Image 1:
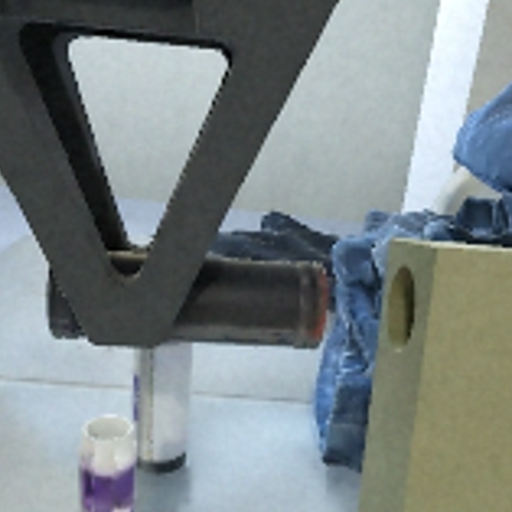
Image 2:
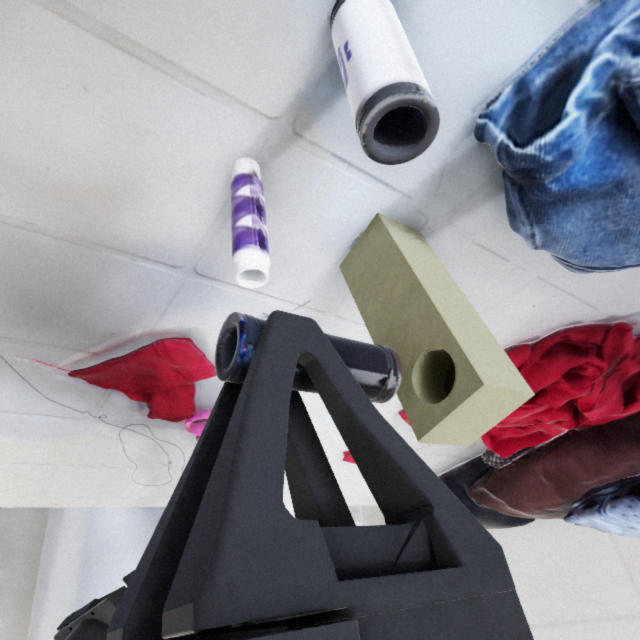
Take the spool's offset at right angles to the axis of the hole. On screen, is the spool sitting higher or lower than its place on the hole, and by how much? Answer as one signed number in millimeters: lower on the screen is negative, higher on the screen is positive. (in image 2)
-3.0 mm
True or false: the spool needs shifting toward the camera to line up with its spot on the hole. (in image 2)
True
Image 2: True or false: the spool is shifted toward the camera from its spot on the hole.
False
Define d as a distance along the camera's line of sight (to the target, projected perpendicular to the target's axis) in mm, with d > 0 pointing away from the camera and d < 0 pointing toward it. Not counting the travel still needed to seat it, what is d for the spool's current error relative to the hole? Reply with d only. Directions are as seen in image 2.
3.4
